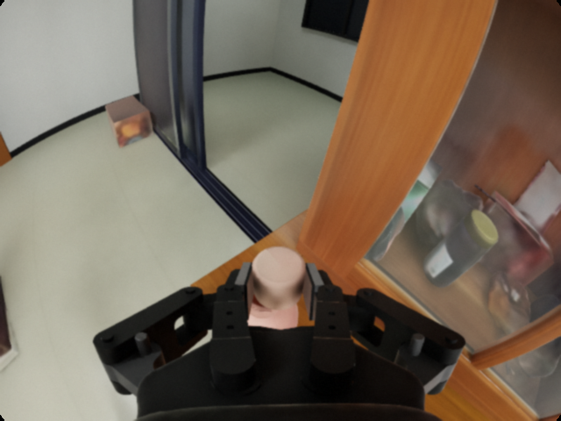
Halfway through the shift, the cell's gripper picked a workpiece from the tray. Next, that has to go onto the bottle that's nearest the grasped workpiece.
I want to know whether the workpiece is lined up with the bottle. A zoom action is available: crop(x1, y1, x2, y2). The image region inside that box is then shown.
crop(210, 240, 310, 340)
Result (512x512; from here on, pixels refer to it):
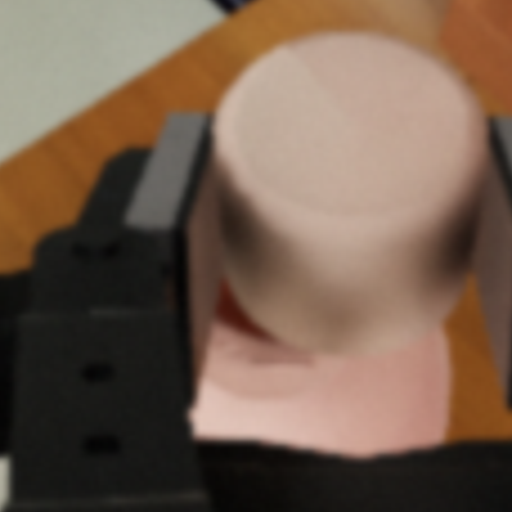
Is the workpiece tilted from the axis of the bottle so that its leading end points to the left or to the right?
Right
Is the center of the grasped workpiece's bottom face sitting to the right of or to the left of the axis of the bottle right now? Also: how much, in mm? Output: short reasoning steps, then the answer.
Leading end at (347, 249), bottle at (277, 256)
Gap along the axis ≈ 10.5 mm
Pushed straight on, it lands at (338, 277)
Its miss has a component of 64.2 px to the right
Scale that way ≈ 7.01 px/mm
Offset = 64.2 / 7.01 = 9.2 mm
So: 9.2 mm right
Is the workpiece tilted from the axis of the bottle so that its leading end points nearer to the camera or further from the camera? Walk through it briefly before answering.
If it were straight, the workpiece would be seen about 25° from end-on
It's seen about 33° from end-on
Its top leans 33 - 25 = 8° further from the camera, so its leading end points nearer to the camera
So: Nearer
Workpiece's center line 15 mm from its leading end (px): (349, 184)
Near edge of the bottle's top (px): (250, 349)
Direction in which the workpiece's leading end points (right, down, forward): [-0.03, 0.79, 0.61]
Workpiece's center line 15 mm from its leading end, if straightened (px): (363, 202)
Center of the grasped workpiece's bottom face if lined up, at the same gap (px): (283, 226)
